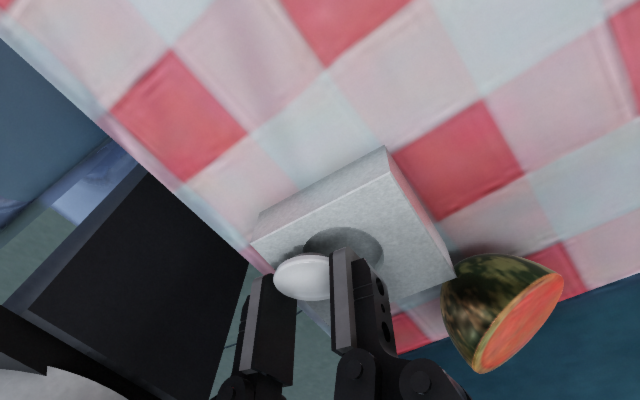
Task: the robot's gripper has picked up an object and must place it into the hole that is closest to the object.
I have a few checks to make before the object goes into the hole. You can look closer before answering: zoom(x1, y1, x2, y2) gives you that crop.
zoom(230, 120, 450, 340)
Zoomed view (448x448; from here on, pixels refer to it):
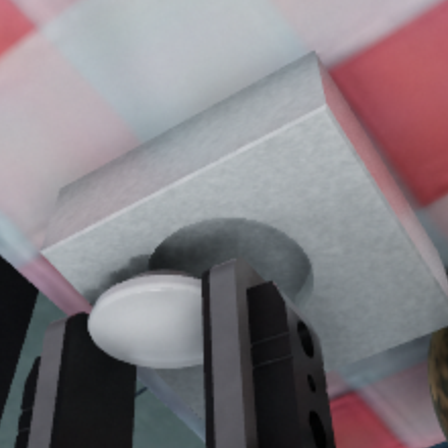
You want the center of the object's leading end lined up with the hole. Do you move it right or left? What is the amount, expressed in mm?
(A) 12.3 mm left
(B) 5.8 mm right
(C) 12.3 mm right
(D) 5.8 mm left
C
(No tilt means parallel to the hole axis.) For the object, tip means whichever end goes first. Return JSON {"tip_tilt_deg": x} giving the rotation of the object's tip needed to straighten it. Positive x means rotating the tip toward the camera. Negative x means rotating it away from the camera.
{"tip_tilt_deg": -14}
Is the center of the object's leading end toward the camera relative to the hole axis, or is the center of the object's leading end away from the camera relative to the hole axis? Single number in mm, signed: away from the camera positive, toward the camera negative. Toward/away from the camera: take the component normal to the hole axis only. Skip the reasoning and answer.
+2.1
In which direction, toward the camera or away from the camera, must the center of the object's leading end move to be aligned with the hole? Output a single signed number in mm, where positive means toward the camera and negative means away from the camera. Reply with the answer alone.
+2.1
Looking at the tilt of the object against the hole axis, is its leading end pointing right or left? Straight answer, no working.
Left
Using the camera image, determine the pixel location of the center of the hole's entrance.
(228, 284)
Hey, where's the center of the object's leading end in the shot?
(166, 297)
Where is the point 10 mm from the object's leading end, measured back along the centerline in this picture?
(165, 342)
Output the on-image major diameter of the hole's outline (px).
168 px
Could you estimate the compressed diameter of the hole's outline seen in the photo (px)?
125 px
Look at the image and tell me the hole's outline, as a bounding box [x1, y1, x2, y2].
[145, 217, 313, 343]
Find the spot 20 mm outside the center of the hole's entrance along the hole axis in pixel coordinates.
(229, 361)
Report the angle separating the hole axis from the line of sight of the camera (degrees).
43°
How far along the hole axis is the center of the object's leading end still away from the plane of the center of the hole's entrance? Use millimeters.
2.5 mm
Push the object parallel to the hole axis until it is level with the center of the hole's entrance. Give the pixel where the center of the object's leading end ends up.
(167, 288)
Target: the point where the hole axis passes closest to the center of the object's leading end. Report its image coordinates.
(228, 293)
